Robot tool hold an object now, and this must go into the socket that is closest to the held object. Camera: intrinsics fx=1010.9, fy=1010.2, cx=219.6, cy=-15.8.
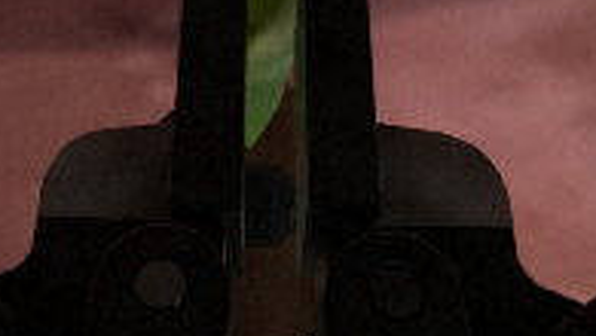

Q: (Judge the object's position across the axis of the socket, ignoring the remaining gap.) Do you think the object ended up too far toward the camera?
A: No

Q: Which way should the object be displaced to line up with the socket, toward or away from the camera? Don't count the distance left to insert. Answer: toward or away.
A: toward

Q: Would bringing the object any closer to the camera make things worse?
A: No

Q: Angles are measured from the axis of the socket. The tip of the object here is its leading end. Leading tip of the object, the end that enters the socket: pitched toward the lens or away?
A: Away

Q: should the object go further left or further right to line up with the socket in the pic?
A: further right

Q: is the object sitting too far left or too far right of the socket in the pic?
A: too far left
